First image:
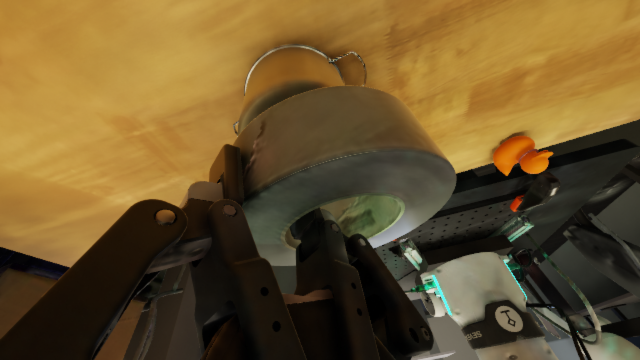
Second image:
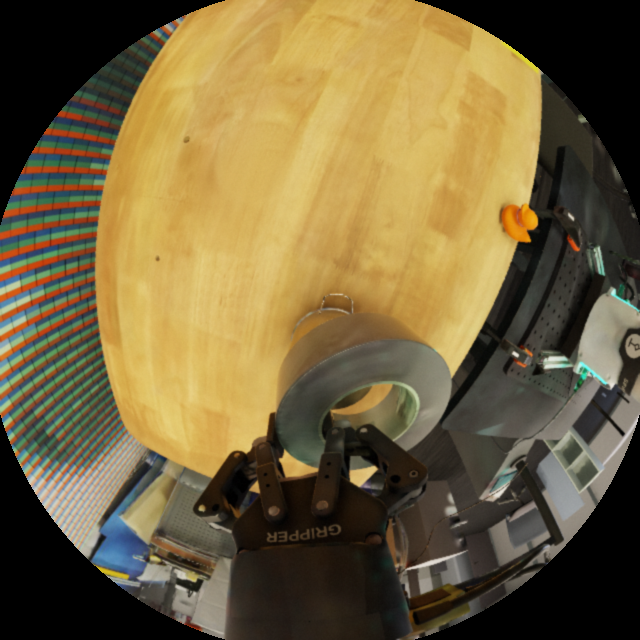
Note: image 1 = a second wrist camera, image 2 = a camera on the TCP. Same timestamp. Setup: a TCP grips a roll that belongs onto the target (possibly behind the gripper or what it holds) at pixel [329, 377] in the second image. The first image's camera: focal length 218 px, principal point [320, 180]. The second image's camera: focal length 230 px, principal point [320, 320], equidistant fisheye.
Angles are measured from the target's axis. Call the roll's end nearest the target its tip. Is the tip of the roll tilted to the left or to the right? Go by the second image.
The tip is tilted to the left.
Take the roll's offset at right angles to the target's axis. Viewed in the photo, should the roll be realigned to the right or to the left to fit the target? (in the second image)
Left
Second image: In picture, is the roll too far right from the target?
Yes
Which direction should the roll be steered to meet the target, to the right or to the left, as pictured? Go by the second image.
It should be steered to the left.
